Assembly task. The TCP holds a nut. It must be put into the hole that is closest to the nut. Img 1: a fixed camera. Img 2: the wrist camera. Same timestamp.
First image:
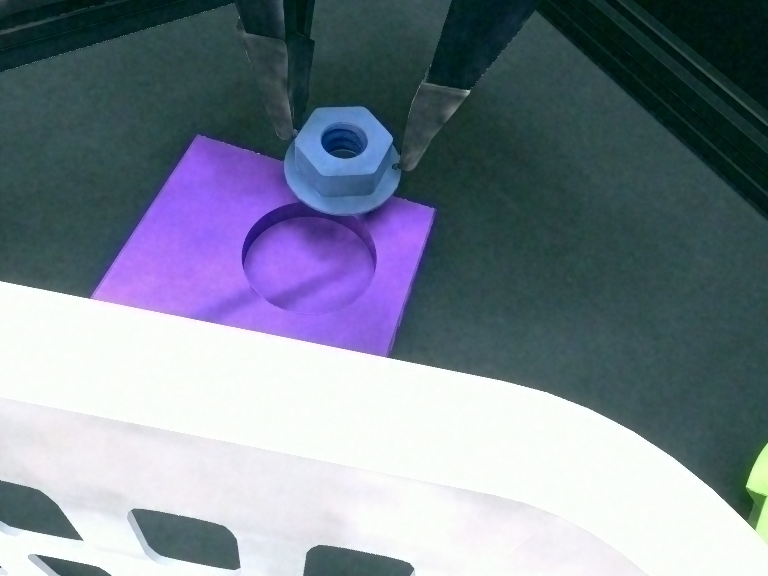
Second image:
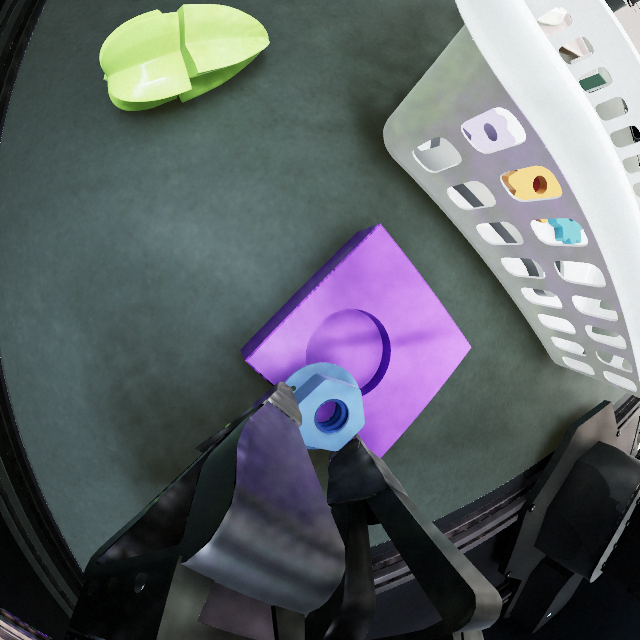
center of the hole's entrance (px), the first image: (310, 254)
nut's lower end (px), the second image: (318, 406)
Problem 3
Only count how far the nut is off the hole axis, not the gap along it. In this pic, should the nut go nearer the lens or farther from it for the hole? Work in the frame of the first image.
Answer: Nearer
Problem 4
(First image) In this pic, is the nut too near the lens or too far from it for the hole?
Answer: Too far
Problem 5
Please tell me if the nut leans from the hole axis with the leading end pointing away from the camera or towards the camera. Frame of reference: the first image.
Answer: away
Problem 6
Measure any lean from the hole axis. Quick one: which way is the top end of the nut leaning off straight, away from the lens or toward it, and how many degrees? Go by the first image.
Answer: Toward the lens, 3°
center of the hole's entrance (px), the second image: (350, 355)
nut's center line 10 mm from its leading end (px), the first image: (344, 145)
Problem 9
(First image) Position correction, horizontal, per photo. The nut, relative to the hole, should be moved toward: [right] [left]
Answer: Left
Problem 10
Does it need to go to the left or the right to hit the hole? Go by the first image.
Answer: left
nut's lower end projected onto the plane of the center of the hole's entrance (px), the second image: (309, 396)
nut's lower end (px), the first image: (343, 168)
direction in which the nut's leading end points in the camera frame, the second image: [-0.36, -0.05, 0.93]
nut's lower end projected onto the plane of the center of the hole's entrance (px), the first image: (340, 195)
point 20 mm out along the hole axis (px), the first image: (311, 212)
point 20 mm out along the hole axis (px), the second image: (372, 365)
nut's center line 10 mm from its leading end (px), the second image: (329, 414)
